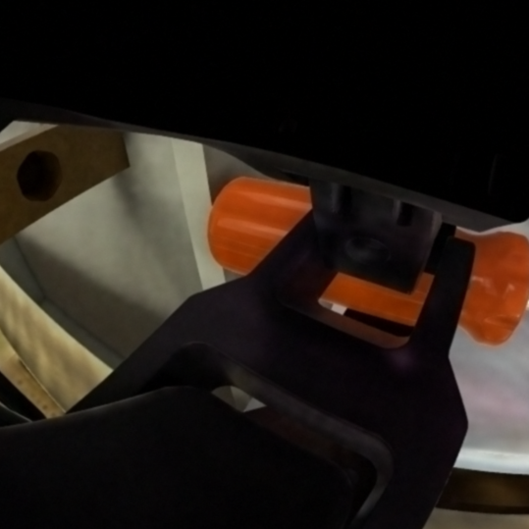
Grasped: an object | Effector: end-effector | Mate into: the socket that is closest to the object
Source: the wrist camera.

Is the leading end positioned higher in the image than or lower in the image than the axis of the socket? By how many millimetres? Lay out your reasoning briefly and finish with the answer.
Leading end at [230, 220], socket at [40, 176]
Gap along the axis ≈ 144.0 mm
Pushed straight in, it lands at [42, 176]
Its miss has a component of 0.1 px down in the image
Scale that way ≈ 1.6 px/mm
Offset = 0.1 / 1.6 = 0.1 mm
So: 0.1 mm lower

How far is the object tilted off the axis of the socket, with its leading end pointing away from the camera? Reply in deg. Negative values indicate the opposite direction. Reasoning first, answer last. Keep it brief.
If it were straight, the object would be seen about 59° from end-on
It's seen about 58° from end-on
Its tail end leans 59 - 58 = 1° closer to the camera, so its leading end points farther from the camera
So: +1

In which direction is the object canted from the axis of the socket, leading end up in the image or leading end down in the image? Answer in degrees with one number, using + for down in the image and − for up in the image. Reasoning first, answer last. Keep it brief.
Leading end at [230, 220]
50 mm back along its center line: [389, 261]
If it were straight, that would be at [390, 257]
The difference has a component of 3.6 px down in the image
At about 3.82 px/mm, that's 3.6 / 3.82 = 0.9 mm
Its tail end leans asin(0.9 / 50) = 1° that way, so its leading end points up in the image
So: -1

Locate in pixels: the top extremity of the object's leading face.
[240, 180]

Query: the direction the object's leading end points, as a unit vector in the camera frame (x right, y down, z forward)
[-0.87, -0.22, 0.45]
